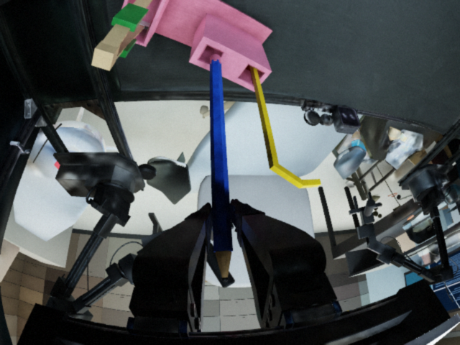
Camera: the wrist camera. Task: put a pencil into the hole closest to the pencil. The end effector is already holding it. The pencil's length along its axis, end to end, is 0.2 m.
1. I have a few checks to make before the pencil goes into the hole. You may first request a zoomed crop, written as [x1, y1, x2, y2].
[140, 0, 240, 100]
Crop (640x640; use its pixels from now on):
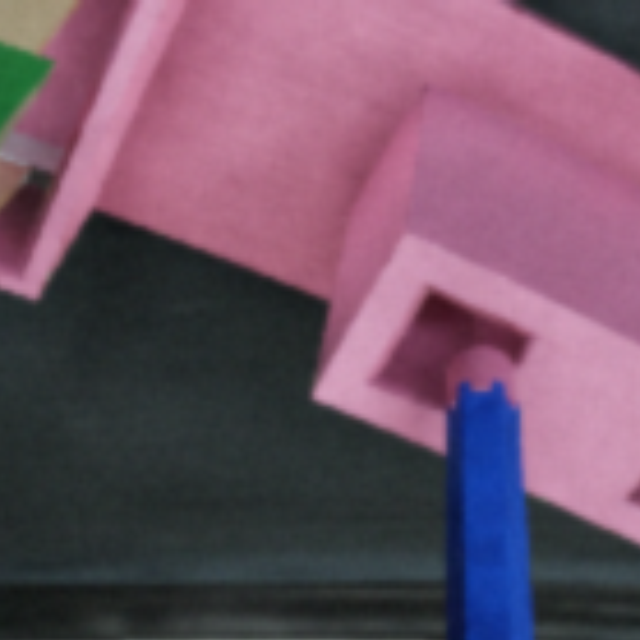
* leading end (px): [481, 370]
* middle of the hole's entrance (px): [450, 359]
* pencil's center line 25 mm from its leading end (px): [484, 463]
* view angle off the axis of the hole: 27 deg
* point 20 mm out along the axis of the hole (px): [447, 418]
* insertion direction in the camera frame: [-0.04, -0.83, 0.55]
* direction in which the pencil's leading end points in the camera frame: [-0.06, -0.89, 0.45]
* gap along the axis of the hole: 4.6 mm
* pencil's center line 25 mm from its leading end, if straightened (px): [480, 447]
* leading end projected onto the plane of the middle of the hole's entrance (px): [481, 357]
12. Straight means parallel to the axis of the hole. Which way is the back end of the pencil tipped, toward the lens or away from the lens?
Away from the lens
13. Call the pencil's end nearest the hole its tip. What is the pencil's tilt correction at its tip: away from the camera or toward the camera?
The tip needs 6° away from the camera.
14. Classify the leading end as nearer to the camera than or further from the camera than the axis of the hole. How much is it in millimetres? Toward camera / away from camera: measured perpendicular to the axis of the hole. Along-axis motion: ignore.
0.5 mm nearer
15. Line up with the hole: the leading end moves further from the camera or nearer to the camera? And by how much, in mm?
0.5 mm further
